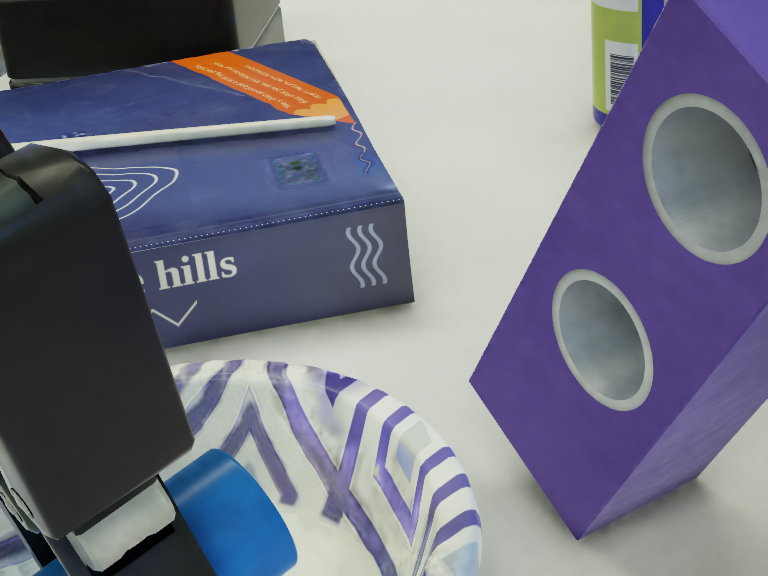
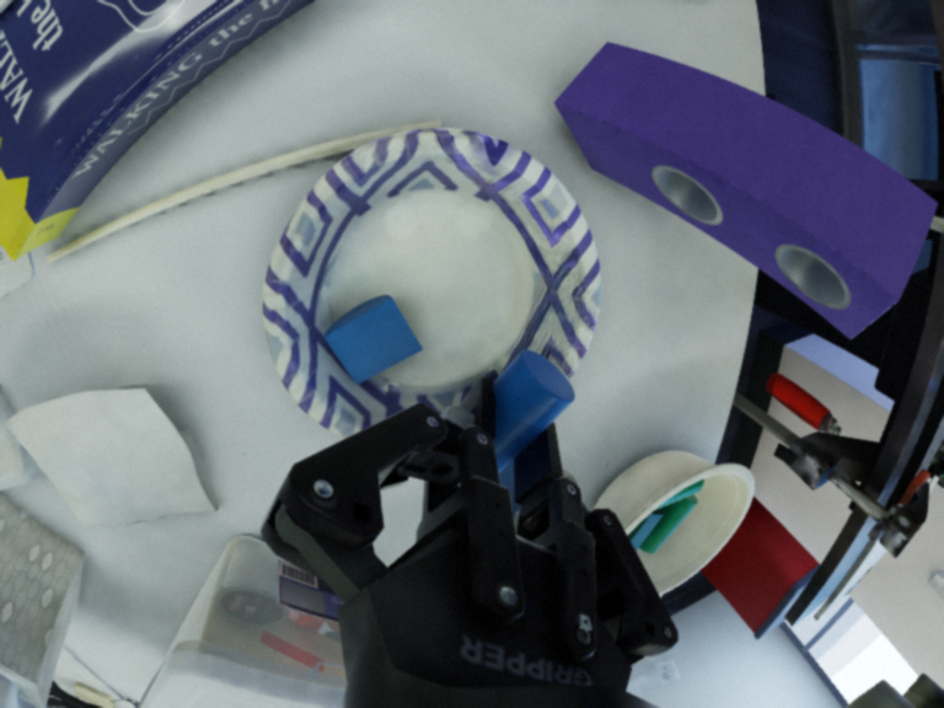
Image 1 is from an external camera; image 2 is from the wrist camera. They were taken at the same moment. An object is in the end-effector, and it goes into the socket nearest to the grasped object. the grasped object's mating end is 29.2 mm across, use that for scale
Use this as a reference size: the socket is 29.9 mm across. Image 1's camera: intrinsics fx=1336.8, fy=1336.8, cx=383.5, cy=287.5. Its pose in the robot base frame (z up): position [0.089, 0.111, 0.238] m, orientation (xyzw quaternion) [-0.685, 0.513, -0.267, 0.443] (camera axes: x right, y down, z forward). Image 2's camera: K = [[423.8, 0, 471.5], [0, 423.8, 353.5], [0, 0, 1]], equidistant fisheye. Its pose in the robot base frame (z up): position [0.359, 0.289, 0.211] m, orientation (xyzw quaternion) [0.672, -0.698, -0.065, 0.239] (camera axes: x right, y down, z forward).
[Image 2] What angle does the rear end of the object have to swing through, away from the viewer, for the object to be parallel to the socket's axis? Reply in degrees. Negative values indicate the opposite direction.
-13
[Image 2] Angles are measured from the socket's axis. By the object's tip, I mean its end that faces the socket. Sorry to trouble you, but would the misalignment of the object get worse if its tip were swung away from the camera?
No
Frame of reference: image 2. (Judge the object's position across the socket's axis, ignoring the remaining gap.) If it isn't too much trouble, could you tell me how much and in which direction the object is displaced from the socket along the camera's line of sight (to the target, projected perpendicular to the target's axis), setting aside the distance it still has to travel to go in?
2.0 mm away from the camera
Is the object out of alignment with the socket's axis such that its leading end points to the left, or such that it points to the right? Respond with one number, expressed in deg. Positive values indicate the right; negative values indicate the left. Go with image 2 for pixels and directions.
4
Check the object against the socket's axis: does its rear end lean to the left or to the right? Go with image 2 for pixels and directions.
Left
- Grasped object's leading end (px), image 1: (254, 505)
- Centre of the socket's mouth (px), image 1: (600, 340)
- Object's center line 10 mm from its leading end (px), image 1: (214, 535)
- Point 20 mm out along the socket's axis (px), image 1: (533, 370)
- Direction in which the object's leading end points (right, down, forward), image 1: [0.75, -0.53, 0.40]
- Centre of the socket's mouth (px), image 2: (686, 195)
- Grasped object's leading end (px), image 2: (549, 374)
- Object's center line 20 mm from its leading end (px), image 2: (518, 407)
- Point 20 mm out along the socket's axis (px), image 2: (660, 232)
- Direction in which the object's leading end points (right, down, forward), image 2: [0.58, -0.70, -0.41]
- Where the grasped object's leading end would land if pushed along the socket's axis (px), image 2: (685, 197)
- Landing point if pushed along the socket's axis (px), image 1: (603, 348)
